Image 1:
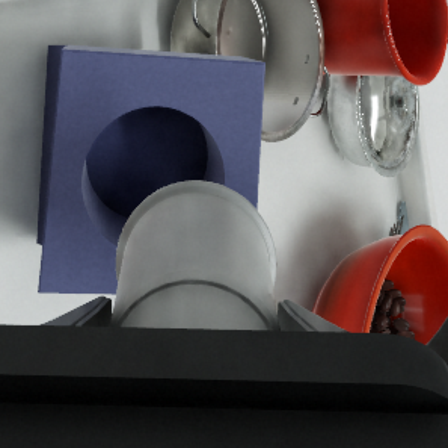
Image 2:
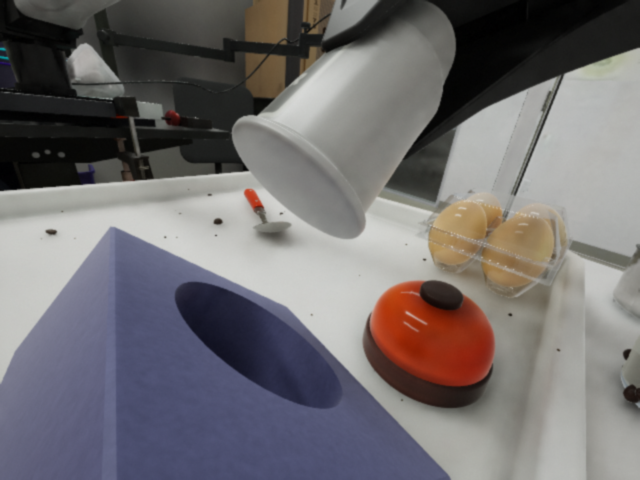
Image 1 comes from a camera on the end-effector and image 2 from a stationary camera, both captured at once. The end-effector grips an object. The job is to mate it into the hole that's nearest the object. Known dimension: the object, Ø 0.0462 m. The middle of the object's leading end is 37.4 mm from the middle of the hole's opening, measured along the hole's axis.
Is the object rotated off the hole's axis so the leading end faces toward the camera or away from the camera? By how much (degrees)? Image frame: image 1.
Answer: Toward, 1°

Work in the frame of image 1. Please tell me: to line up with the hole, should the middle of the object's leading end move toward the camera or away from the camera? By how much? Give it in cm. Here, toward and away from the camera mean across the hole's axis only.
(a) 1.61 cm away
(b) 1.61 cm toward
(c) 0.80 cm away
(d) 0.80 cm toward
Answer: b

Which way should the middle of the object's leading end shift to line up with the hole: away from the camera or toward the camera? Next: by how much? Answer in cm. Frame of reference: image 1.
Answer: Toward, 1.61 cm

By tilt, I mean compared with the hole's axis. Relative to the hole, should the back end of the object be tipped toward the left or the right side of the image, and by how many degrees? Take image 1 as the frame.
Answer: Toward the right side, 9 degrees

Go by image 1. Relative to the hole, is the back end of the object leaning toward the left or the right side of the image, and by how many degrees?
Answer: Toward the left side, 9 degrees

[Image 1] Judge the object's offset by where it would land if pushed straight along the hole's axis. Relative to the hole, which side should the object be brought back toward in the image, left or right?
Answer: Left
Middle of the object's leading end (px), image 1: [196, 260]
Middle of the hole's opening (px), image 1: [154, 179]
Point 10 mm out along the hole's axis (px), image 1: [156, 187]
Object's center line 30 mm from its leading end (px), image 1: [194, 316]
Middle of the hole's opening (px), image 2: [264, 335]
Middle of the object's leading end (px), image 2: [293, 190]
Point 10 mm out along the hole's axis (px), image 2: [285, 303]
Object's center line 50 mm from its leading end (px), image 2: [386, 81]
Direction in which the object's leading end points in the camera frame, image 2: [-0.59, 0.77, -0.23]
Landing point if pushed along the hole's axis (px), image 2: [217, 298]
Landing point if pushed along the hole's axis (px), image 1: [181, 219]

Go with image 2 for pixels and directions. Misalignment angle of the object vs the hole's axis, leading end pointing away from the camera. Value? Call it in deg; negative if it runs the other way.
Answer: -9

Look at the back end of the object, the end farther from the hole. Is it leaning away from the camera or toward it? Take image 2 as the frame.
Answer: Away
